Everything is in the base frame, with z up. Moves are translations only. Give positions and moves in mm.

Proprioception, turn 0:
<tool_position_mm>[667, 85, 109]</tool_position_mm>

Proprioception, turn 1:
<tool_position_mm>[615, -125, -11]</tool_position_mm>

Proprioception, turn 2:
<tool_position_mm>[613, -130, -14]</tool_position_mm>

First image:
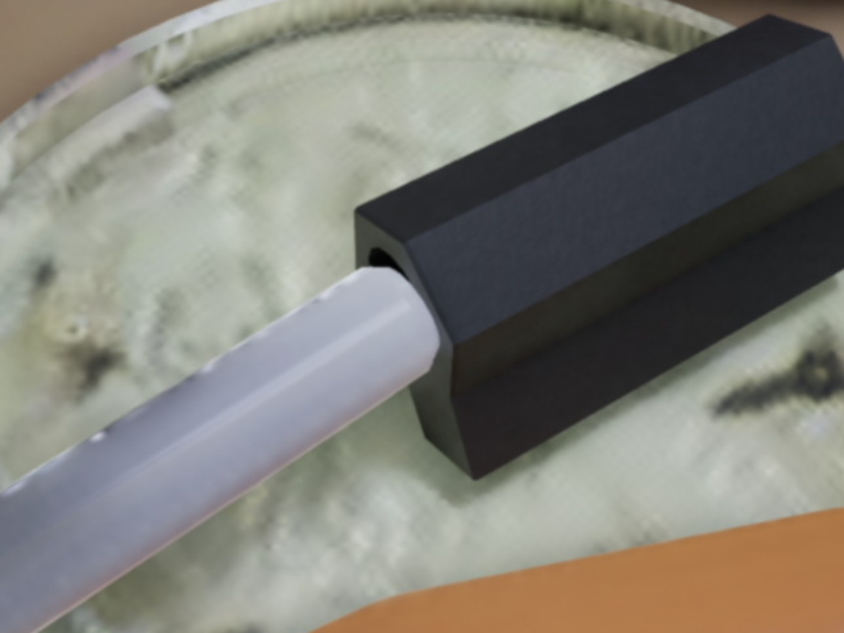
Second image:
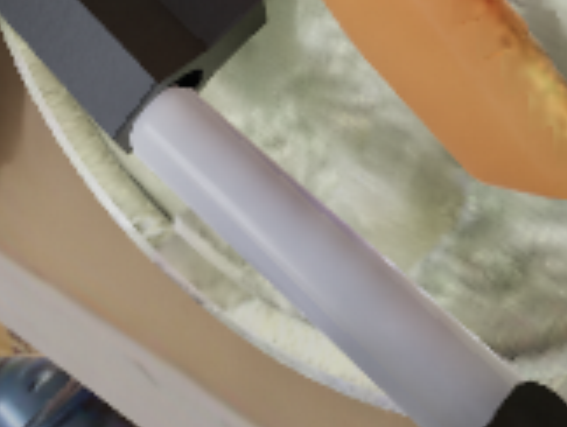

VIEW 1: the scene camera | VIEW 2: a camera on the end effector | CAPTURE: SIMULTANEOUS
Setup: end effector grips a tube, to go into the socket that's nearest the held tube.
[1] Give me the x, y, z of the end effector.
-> [613, -130, -14]
